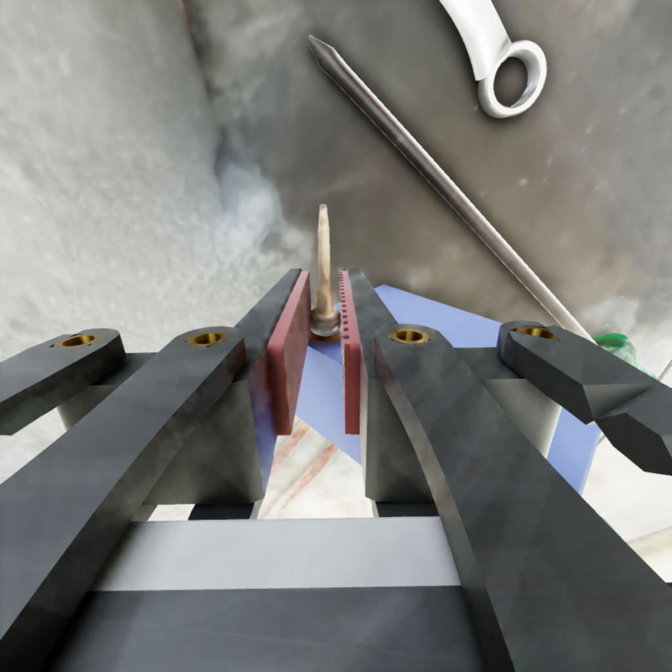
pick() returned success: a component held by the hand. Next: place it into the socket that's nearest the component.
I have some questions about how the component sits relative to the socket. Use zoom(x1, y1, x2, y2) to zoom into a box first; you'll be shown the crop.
zoom(240, 180, 430, 370)
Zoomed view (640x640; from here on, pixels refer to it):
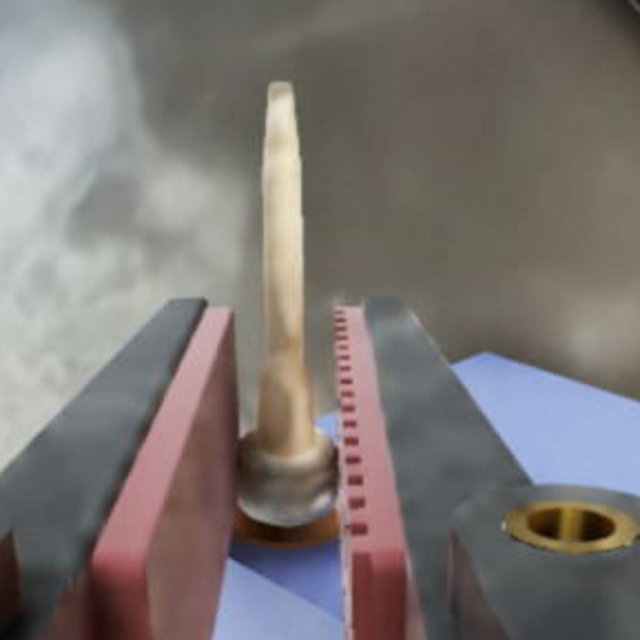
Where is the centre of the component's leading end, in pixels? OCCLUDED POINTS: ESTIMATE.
(287, 508)
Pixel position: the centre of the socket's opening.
(284, 516)
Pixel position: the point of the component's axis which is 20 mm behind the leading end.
(285, 366)
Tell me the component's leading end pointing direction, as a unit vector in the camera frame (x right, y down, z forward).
[-0.01, 0.76, 0.65]
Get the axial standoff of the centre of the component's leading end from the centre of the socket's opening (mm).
4
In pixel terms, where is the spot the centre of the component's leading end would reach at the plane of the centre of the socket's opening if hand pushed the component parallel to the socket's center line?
(287, 536)
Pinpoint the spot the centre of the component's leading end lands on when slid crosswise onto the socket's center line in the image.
(284, 489)
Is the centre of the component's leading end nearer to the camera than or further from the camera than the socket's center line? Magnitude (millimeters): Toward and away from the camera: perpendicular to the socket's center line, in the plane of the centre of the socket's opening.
5 mm nearer
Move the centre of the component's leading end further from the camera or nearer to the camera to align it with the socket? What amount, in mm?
5 mm further
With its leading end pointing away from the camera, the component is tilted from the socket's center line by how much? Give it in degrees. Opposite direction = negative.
+11
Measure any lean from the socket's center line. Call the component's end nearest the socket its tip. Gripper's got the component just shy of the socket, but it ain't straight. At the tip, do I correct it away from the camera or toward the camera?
Toward
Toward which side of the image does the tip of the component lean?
Right
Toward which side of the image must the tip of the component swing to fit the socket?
Left
